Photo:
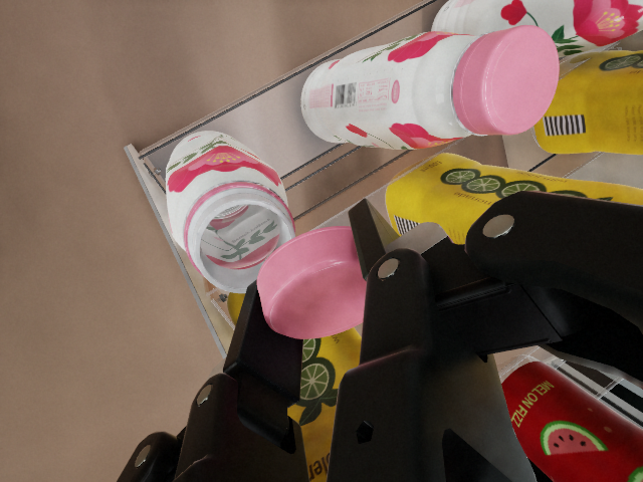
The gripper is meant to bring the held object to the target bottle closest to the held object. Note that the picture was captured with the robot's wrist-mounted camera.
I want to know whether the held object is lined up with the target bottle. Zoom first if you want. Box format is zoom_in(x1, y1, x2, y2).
zoom_in(180, 30, 540, 390)
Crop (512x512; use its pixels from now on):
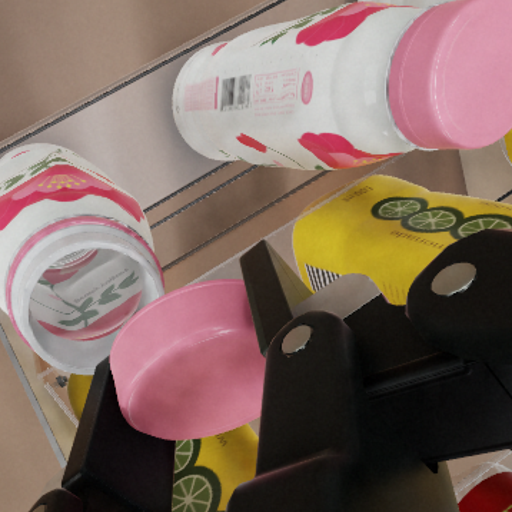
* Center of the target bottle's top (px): (96, 311)
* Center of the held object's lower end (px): (202, 345)
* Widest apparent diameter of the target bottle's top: 149 px
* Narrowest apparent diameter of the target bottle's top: 135 px
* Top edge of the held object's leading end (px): (217, 278)
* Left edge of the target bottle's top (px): (19, 320)
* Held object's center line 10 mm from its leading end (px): (215, 383)
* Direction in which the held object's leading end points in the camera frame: [-0.28, -0.71, 0.65]
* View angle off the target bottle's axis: 22 degrees
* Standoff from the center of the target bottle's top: 19.7 mm
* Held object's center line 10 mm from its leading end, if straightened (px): (219, 365)
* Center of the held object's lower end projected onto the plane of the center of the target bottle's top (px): (175, 314)

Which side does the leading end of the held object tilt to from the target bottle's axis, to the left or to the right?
Right

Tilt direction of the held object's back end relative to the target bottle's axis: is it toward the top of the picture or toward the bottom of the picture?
Down

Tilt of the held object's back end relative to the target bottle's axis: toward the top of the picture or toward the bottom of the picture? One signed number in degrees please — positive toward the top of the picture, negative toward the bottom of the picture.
-27

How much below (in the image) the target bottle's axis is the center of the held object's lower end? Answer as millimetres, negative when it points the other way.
3.6

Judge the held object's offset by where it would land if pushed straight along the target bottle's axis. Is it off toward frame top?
No
